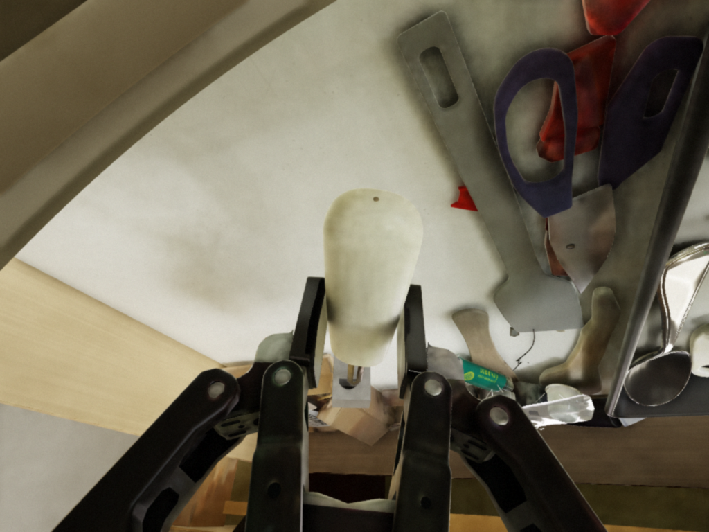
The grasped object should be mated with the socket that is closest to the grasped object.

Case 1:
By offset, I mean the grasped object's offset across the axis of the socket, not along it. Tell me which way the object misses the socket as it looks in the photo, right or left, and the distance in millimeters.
Right, 4 millimeters
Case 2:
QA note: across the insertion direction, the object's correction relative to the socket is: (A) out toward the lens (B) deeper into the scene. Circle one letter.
B
